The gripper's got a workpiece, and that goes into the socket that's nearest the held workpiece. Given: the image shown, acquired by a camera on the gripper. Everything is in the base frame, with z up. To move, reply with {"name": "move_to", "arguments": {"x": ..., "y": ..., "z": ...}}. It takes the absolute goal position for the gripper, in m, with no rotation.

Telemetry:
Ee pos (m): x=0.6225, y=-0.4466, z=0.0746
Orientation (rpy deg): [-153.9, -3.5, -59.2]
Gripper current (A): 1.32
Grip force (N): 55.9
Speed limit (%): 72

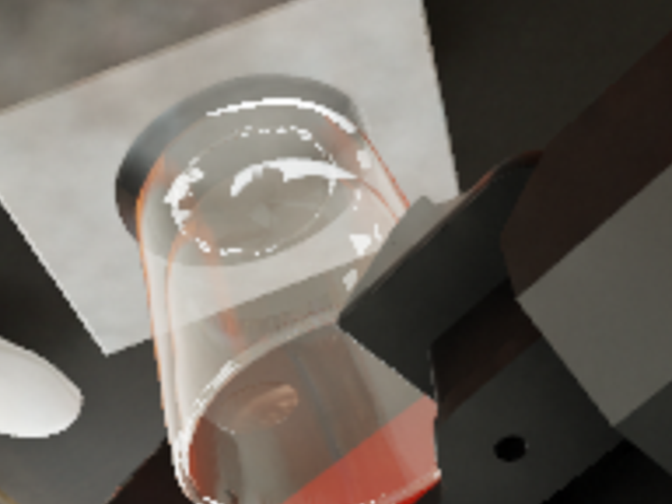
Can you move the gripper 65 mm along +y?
{"name": "move_to", "arguments": {"x": 0.6225, "y": -0.3816, "z": 0.0746}}

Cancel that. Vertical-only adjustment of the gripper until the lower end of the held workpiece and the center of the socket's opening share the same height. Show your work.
Now at x=0.6225, y=-0.4466, z=0.0746
Move by x=0.0000, y=0.0000, z=-0.0042
x: 0.6225 + 0.0000 = 0.6225
y: -0.4466 + 0.0000 = -0.4466
z: 0.0746 - 0.0042 = 0.0704
Answer: {"name": "move_to", "arguments": {"x": 0.6225, "y": -0.4466, "z": 0.0704}}
